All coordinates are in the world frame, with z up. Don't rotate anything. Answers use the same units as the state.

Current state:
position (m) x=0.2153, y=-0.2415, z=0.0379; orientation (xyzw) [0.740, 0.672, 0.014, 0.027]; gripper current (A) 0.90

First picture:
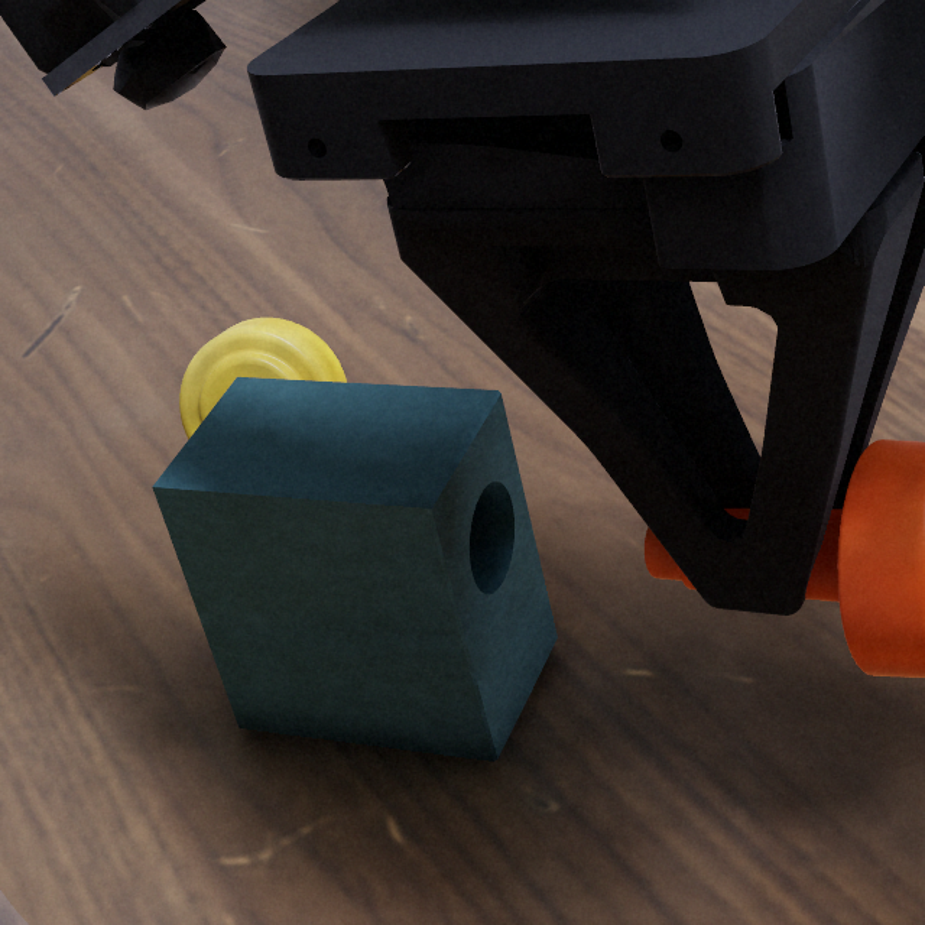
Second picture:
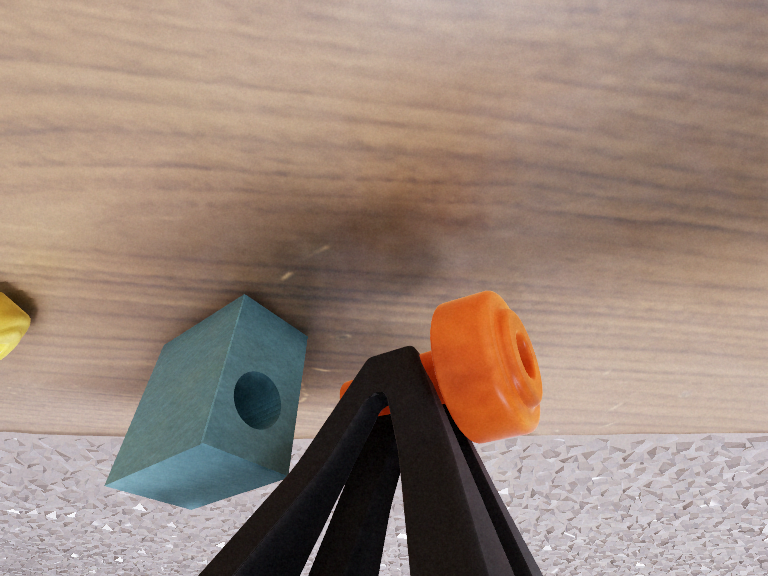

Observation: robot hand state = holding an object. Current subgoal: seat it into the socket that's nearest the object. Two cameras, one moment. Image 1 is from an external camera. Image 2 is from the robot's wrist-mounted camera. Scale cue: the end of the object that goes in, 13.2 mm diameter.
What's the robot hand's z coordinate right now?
0.0379

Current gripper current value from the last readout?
0.90 A
